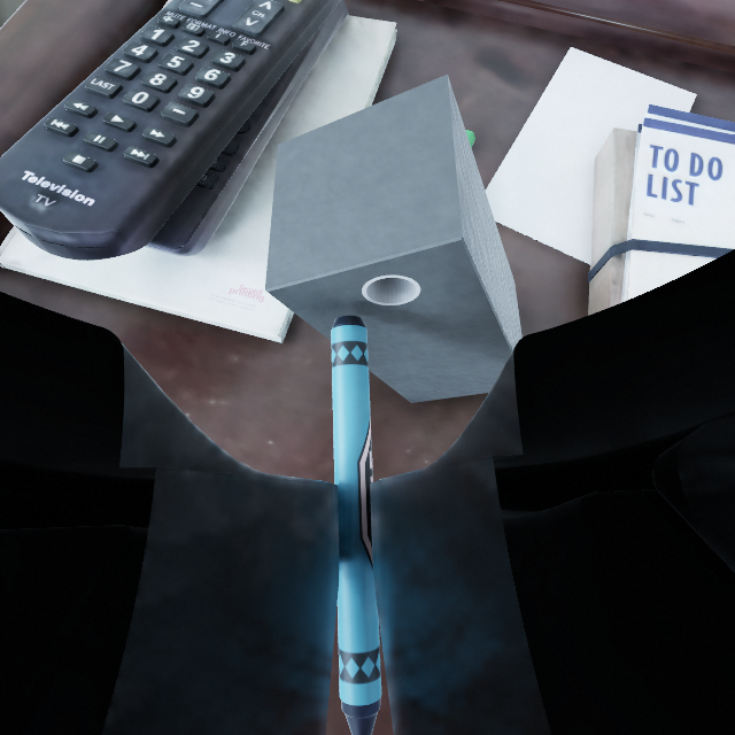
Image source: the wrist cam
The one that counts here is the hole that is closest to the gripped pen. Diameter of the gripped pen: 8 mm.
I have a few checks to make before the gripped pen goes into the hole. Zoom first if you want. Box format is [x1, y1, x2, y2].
[270, 250, 470, 450]
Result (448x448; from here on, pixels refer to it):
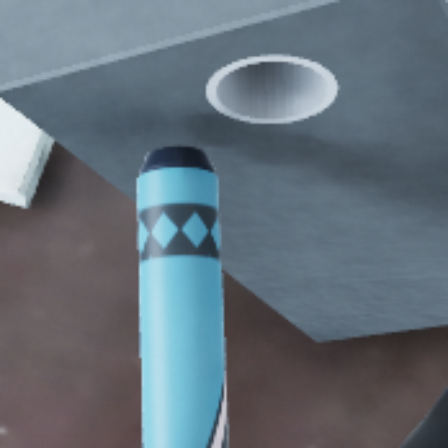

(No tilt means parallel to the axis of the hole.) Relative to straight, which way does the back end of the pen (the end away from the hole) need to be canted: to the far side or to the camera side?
Camera side

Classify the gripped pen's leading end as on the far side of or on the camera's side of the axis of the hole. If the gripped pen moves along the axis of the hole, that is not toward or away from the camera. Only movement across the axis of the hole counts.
Far side

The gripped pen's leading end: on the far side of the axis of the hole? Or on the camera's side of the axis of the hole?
Far side

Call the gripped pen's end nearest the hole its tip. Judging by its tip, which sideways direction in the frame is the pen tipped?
Left

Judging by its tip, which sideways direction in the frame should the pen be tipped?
Right

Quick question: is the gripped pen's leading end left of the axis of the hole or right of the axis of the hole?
Left
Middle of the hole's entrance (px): (271, 91)
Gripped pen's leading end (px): (176, 150)
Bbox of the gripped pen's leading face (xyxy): [142, 139, 210, 160]
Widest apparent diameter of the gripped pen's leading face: 69 px
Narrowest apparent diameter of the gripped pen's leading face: 22 px
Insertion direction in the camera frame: [0.00, -0.93, 0.36]
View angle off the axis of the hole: 59.3°
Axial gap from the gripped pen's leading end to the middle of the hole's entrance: 3.9 mm
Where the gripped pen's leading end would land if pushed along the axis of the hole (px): (177, 115)
